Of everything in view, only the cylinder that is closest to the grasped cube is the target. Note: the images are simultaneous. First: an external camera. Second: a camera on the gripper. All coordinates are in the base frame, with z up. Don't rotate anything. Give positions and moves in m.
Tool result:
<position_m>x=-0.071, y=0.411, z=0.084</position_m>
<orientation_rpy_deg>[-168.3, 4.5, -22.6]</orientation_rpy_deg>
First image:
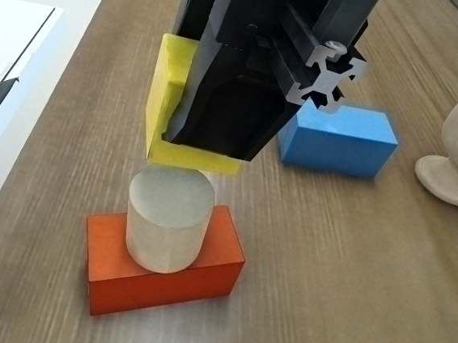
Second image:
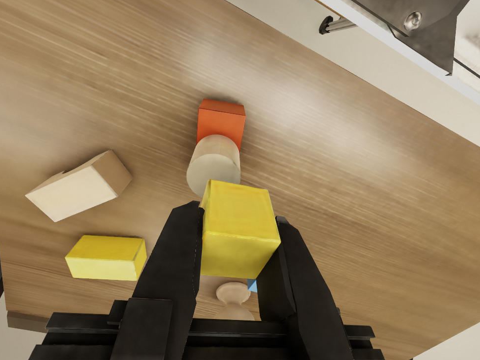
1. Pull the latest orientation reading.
[-168.3, 4.5, -22.6]

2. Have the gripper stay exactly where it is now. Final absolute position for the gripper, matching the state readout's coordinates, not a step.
x=-0.071, y=0.411, z=0.084

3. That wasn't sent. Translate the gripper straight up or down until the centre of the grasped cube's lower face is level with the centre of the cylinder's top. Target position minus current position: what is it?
x=0.000, y=0.000, z=-0.014
